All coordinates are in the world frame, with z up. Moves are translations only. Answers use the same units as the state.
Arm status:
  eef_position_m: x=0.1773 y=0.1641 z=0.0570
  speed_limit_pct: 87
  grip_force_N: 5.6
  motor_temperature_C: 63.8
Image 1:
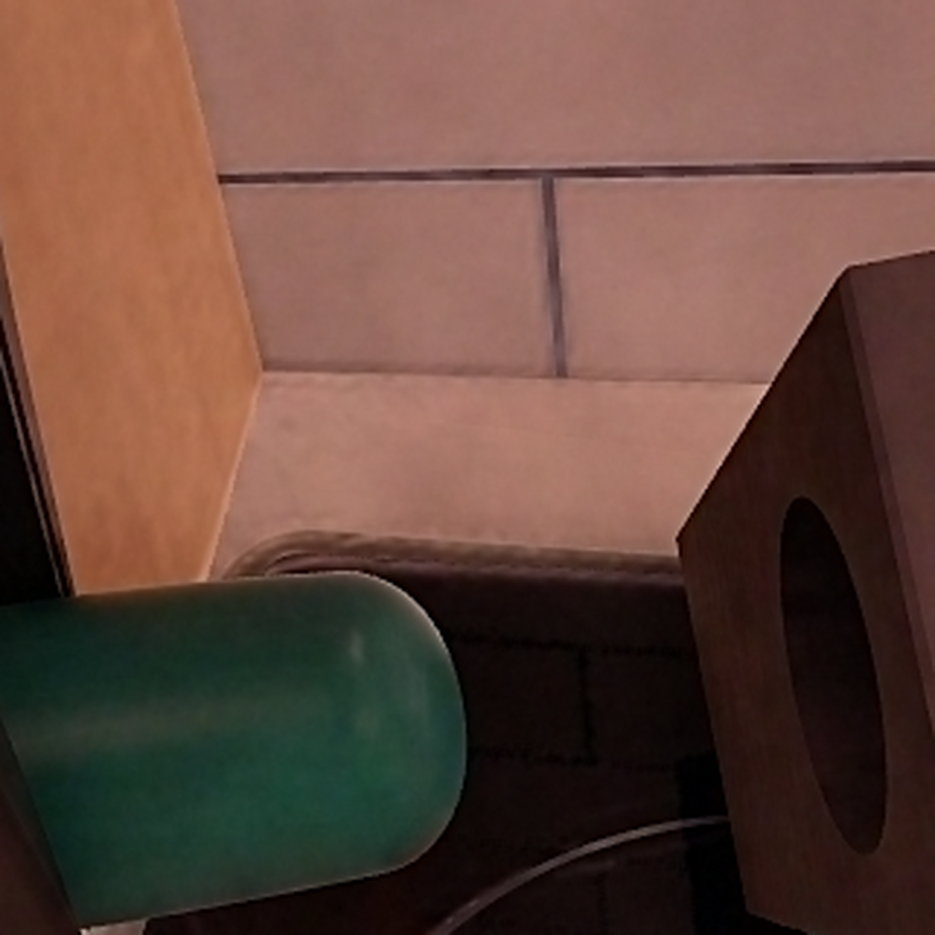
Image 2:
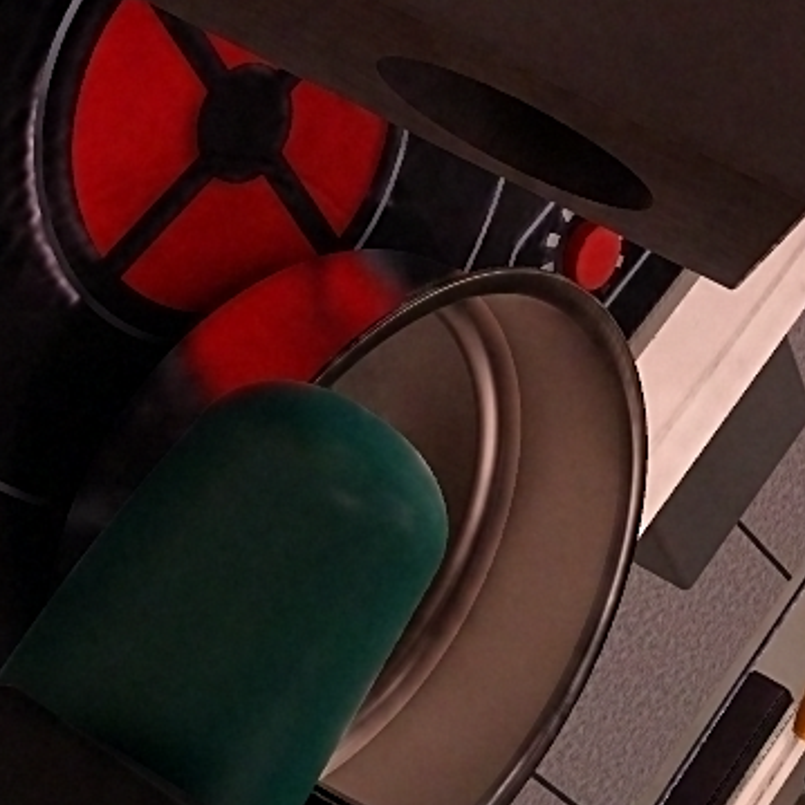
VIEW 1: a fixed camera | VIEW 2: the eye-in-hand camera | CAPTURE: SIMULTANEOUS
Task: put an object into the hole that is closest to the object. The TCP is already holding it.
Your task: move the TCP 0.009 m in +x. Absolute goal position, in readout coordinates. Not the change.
x=0.1863 y=0.1641 z=0.0570
